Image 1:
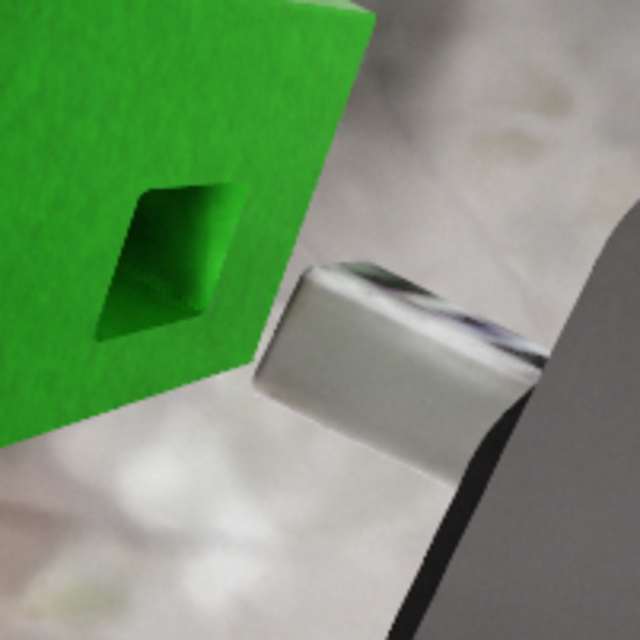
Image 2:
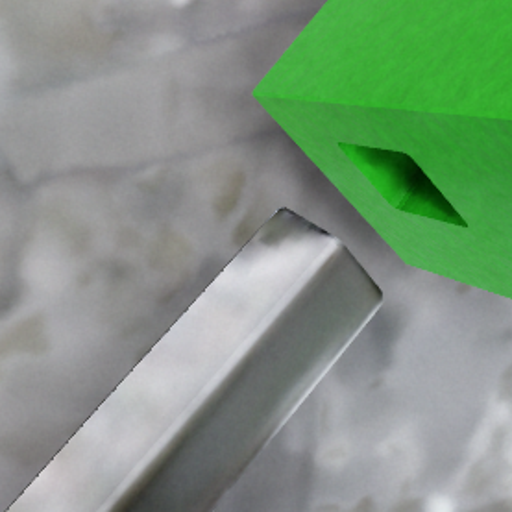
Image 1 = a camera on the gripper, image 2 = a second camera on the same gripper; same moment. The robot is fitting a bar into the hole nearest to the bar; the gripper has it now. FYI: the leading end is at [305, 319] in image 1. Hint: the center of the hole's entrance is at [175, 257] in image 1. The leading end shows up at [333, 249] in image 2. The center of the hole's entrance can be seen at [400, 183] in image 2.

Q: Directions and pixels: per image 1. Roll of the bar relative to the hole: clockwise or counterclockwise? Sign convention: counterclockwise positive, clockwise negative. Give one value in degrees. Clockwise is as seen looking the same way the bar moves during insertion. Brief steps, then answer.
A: Across its leading end, its midline runs from [276, 380] to [334, 257]
Matched to the hole, that would run from [280, 378] to [330, 258]
So it's rolled about 8° clockwise
Final answer: -8
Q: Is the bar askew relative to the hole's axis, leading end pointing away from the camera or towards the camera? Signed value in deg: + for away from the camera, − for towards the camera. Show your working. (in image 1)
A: If it were straight, the bar would be seen about 66° from end-on
It's seen about 73° from end-on
Its back end leans 73 - 66 = 7° away from the camera, so its leading end points towards the camera
Final answer: -7
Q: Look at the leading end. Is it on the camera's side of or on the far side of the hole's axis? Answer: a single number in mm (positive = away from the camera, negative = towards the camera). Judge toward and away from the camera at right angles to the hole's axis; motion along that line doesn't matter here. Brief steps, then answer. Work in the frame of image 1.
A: Image 1: leading end at [305, 319], hole at [175, 257]
Image 2: leading end at [333, 249], hole at [400, 183]
Let g be the gap along the axis, d the offset away from image 1's camera, and s the offset downward in image 1
s ≈ -0.2 mm
In image 1 it looks 13.4 mm out along the axis: 0.87 g + 0.49 d = 13.4
In image 2 it looks -2.4 mm across the axis (right is positive): -0.87 d - 0.49 s = -2.4
Solving: g = 13.8 mm, d = 2.9 mm
Final answer: 2.9
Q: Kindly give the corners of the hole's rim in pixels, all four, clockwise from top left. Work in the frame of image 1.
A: [140, 190], [252, 179], [205, 314], [90, 344]
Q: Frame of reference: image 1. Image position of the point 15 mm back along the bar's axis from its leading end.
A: [435, 381]
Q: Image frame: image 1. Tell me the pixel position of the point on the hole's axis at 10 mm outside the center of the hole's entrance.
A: [261, 299]
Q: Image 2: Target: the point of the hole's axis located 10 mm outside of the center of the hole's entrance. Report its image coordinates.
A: [363, 236]
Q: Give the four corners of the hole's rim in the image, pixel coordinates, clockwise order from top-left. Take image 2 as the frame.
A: [334, 141], [408, 153], [471, 228], [394, 209]
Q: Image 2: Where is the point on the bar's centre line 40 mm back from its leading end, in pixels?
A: [137, 475]
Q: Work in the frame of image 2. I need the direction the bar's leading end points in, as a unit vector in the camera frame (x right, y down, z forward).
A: [0.67, -0.69, 0.27]
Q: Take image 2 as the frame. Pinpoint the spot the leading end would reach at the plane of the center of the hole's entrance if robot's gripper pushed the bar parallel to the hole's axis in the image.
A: [385, 177]
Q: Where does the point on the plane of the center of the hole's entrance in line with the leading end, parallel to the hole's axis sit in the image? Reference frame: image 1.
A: [190, 262]
